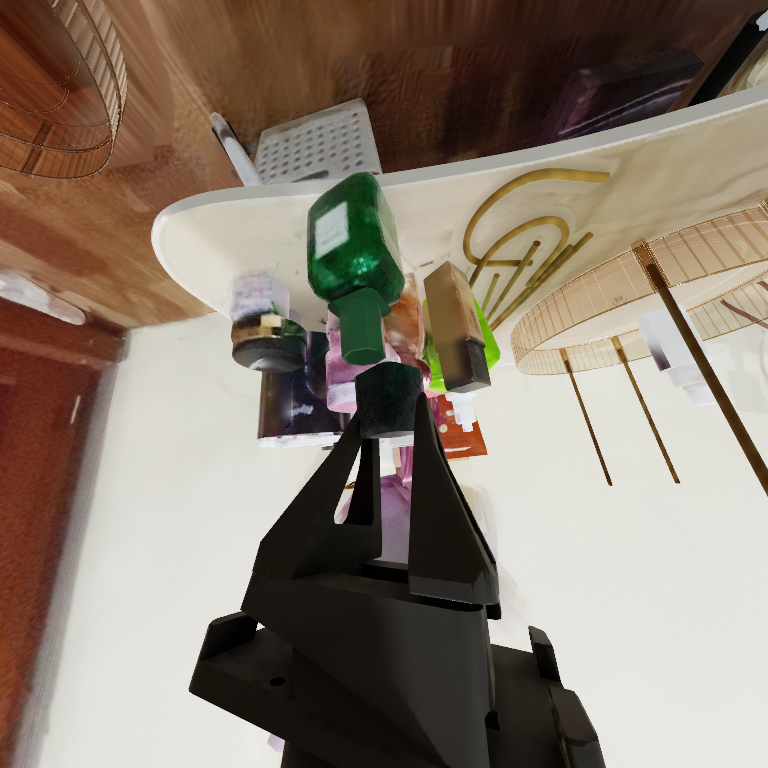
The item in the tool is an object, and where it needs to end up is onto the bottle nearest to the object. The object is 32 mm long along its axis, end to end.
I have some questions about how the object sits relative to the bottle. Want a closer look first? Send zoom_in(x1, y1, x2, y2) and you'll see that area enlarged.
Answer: zoom_in(340, 310, 470, 440)
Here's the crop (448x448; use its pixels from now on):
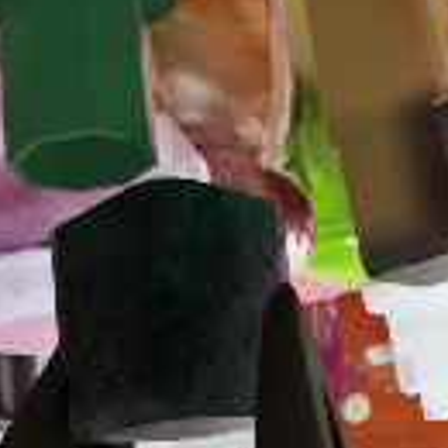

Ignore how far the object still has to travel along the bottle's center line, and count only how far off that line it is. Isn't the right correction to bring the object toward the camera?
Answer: Yes

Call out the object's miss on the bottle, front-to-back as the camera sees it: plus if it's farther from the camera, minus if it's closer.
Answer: +4.3 mm

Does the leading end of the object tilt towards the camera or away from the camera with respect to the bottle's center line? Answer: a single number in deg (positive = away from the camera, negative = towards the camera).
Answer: 1

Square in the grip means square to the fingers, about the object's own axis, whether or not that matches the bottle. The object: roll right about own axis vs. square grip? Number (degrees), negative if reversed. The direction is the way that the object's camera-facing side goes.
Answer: -27

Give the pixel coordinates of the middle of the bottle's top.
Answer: (84, 164)

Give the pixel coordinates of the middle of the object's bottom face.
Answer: (165, 223)

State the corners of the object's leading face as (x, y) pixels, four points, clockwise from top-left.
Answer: (34, 238), (159, 169), (298, 208), (169, 262)

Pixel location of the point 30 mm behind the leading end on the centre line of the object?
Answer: (184, 416)

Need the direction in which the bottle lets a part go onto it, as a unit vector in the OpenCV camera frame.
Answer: [-0.10, -0.95, 0.29]

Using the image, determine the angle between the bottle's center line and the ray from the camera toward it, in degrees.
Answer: 66 degrees

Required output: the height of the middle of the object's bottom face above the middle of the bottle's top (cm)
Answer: 0.94 cm

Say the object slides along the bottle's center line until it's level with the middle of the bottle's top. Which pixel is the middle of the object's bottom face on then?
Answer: (159, 168)

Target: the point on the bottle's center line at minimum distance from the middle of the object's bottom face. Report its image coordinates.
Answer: (89, 221)
